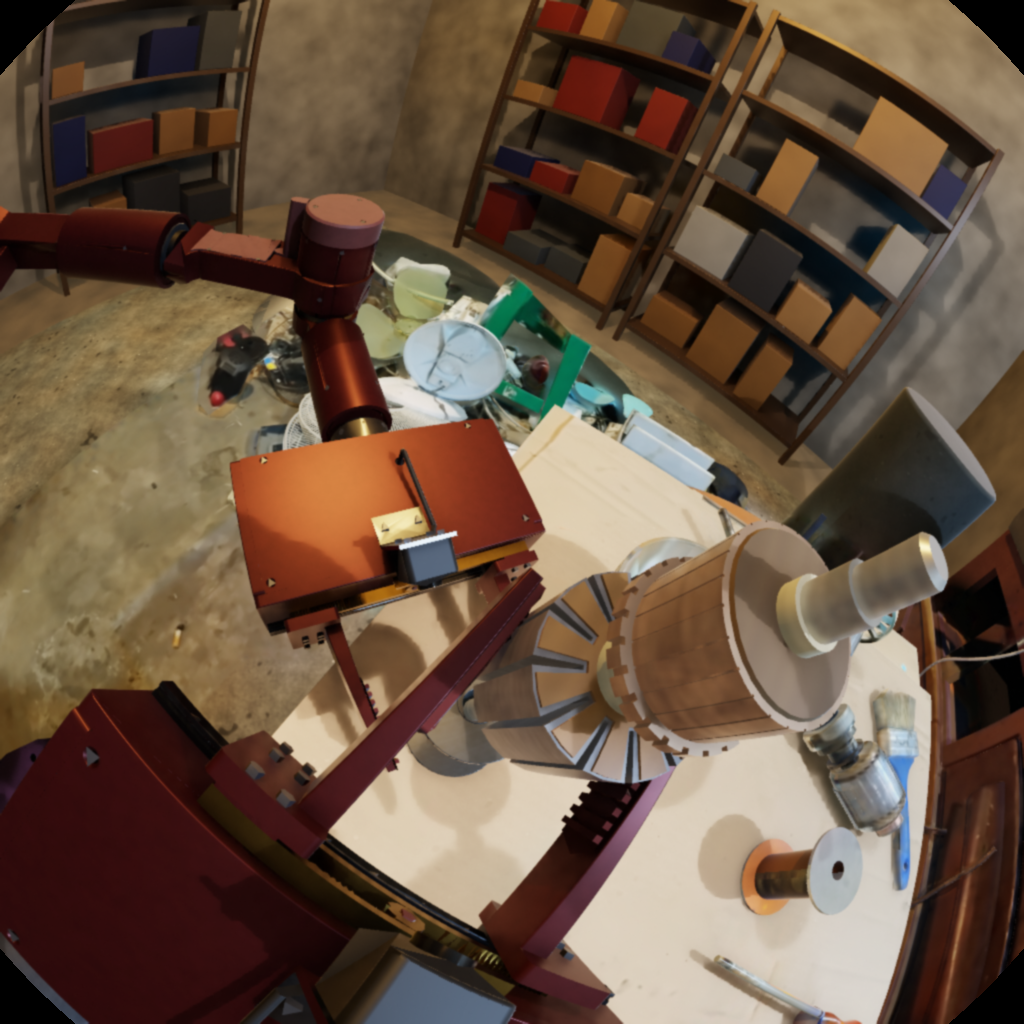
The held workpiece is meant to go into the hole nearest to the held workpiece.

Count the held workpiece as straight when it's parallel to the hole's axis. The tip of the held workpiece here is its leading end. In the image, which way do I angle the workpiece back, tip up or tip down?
Tip down
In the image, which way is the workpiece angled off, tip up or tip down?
Tip up
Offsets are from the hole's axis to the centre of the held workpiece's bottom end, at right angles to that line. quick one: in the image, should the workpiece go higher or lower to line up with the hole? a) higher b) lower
a
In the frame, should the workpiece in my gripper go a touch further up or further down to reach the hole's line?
up
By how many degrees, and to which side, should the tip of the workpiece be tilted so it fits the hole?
4° to the right
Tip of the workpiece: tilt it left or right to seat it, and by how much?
Right by 4°
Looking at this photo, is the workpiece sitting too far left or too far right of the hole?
It's sitting too far left.
